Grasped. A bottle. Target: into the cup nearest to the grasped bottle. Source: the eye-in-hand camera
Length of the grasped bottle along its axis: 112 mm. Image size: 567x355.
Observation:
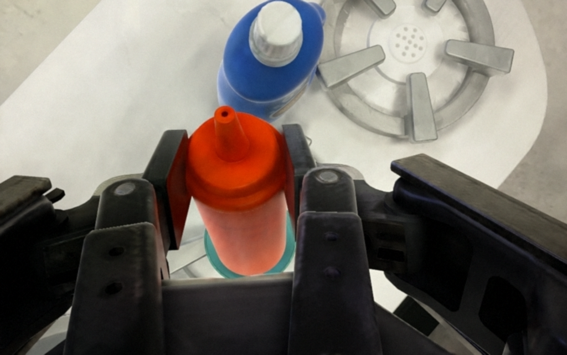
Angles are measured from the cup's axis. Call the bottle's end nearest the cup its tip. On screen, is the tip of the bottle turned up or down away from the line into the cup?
down
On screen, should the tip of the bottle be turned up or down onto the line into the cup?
up
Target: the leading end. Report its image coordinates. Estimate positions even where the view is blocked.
(250, 241)
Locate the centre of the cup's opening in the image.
(251, 239)
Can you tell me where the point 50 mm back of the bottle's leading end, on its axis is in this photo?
(243, 202)
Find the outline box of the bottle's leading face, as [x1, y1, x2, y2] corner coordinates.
[215, 209, 285, 276]
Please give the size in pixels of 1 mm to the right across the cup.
1.9
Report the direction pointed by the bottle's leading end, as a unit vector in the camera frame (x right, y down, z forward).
[-0.01, 0.44, 0.90]
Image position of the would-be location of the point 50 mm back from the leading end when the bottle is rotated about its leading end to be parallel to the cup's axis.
(253, 261)
